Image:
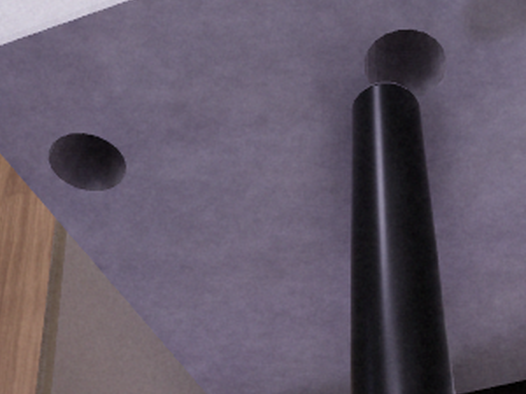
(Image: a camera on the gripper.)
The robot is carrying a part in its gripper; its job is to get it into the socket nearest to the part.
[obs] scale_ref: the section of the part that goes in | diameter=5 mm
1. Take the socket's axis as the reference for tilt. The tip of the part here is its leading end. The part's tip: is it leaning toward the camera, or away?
toward

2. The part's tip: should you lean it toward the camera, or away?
away
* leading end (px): (385,102)
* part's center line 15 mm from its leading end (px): (395,277)
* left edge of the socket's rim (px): (363,68)
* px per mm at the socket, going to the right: 14.1
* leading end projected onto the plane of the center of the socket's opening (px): (383,65)
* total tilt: 3 deg
